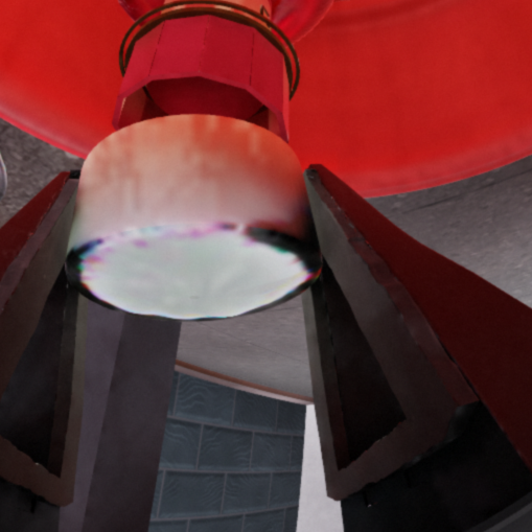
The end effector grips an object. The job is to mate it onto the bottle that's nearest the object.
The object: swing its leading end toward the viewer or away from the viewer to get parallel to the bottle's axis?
toward
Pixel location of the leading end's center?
(191, 185)
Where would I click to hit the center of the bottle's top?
(198, 134)
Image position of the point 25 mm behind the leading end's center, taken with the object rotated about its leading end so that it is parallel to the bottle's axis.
(173, 299)
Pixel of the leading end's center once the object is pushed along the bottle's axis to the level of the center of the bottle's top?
(199, 134)
